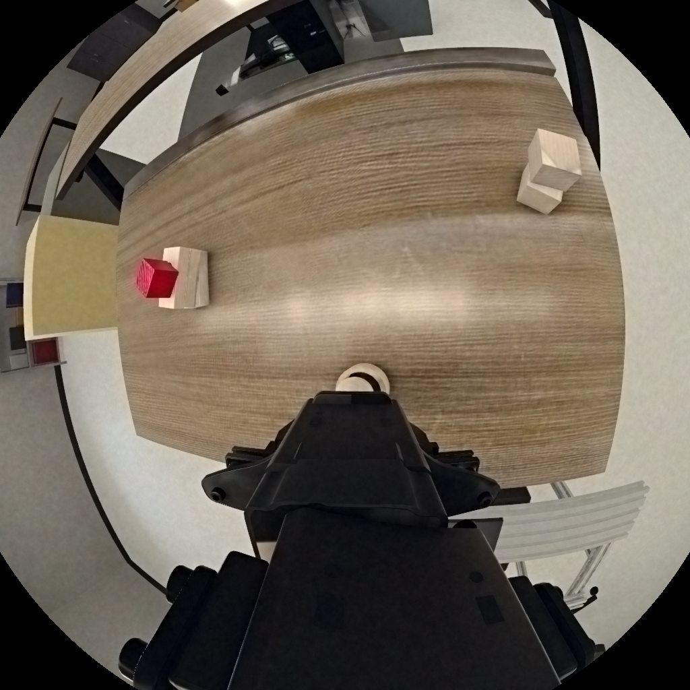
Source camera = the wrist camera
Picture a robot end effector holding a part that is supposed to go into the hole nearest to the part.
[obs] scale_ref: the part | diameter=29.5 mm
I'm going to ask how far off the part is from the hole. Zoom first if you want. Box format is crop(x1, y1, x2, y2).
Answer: crop(310, 340, 410, 440)
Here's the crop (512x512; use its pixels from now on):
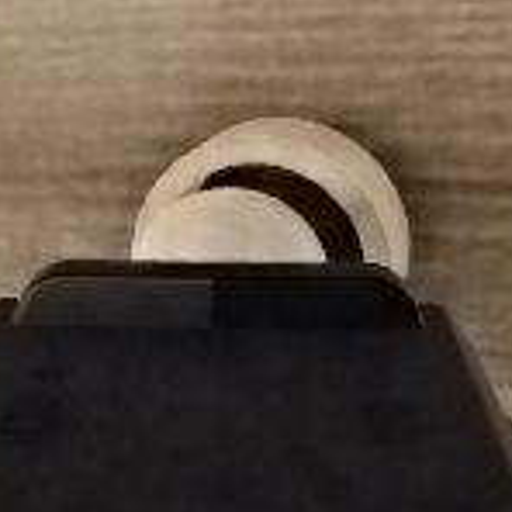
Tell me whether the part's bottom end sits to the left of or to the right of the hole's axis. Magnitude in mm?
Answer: 2.7 mm left
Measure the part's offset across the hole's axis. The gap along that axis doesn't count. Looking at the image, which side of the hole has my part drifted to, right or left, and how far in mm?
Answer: Left, 2.7 mm
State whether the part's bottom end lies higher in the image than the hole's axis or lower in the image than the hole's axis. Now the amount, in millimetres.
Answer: 0.6 mm lower
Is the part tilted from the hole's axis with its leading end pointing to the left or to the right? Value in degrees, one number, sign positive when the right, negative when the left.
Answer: -16
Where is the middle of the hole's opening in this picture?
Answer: (259, 268)
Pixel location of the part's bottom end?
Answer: (229, 284)
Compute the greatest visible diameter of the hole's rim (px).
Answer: 214
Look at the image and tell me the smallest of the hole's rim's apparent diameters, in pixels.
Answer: 197
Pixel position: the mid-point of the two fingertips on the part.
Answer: (224, 458)
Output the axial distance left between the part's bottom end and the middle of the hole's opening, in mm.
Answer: 7.2
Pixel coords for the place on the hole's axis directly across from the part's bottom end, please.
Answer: (246, 282)
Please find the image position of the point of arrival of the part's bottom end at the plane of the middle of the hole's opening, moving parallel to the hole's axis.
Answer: (242, 271)
